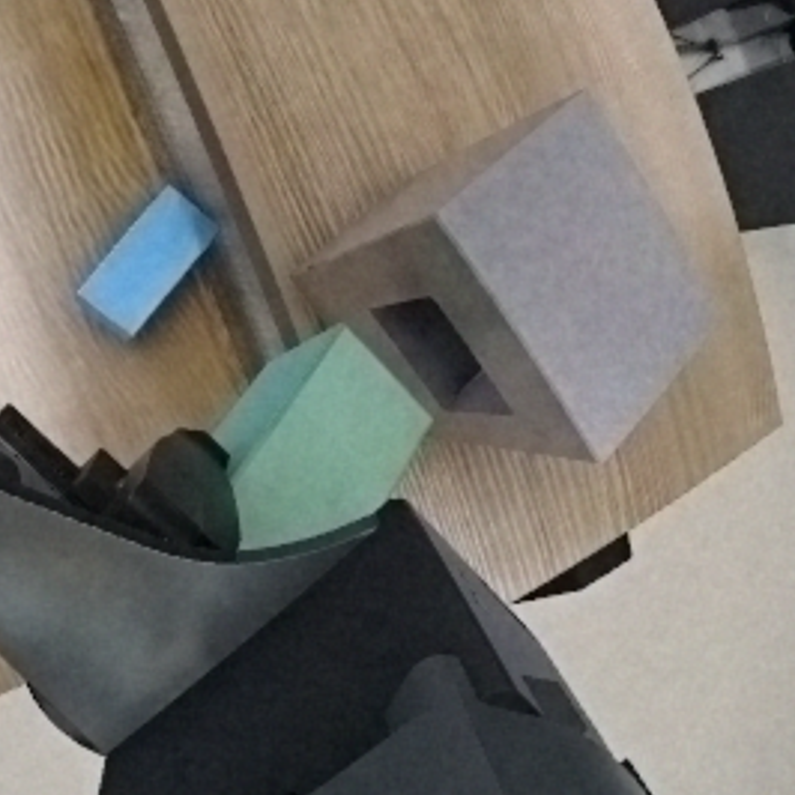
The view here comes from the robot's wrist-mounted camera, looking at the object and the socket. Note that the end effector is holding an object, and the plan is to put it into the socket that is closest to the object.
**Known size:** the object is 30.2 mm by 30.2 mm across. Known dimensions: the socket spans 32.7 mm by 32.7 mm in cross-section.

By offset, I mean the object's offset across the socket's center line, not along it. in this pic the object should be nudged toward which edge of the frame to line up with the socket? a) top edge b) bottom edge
b
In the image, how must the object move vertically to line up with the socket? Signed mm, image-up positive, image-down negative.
-8.9 mm
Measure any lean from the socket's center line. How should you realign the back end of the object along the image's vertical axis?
Tilt it up
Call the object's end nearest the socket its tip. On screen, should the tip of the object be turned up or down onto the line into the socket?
down
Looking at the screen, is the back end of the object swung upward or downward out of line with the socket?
downward
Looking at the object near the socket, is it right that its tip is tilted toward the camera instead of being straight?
No
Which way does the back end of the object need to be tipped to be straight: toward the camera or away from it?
The back end needs to be tipped away from the camera.
